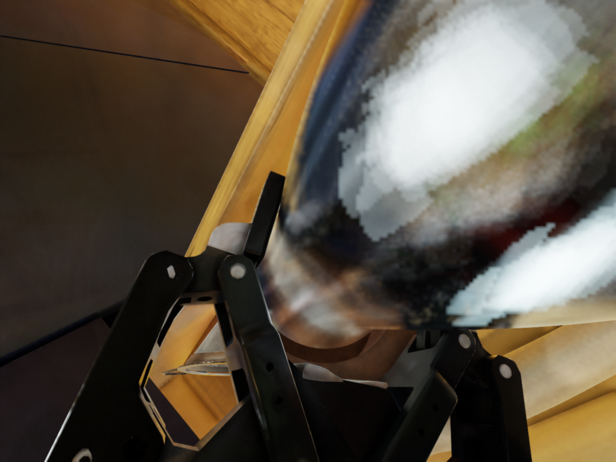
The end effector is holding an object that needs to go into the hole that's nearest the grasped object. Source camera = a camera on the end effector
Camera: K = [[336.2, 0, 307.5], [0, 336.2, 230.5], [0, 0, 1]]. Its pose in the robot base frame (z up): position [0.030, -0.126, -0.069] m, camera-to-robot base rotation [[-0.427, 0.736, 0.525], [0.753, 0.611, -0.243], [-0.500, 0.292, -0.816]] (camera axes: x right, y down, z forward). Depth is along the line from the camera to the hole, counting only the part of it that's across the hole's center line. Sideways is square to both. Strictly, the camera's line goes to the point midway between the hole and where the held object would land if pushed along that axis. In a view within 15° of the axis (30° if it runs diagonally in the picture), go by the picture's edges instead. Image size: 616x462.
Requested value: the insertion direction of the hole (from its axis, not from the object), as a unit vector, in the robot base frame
[0.89, 0.00, -0.46]
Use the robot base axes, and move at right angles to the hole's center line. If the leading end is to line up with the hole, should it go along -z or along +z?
+z
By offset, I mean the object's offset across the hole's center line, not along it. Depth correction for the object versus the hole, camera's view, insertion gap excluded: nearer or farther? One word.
nearer
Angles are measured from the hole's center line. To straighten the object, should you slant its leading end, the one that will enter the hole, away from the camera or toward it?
toward
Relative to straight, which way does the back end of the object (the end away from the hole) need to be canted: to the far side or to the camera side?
Far side
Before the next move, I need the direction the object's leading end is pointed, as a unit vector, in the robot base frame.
[0.86, -0.21, -0.47]
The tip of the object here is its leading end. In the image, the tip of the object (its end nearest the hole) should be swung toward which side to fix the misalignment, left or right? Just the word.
right
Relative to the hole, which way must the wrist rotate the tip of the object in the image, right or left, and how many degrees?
Right, 11 degrees
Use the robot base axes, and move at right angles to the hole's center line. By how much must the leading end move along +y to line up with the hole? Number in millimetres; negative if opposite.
+3.8
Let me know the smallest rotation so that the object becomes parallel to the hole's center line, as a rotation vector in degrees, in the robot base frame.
[6, -1, 11]
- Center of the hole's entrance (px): (324, 285)
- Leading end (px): (325, 269)
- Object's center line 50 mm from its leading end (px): (369, 233)
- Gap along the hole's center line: 11.8 mm
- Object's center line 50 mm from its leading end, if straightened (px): (350, 213)
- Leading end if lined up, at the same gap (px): (329, 276)
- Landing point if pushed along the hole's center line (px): (321, 278)
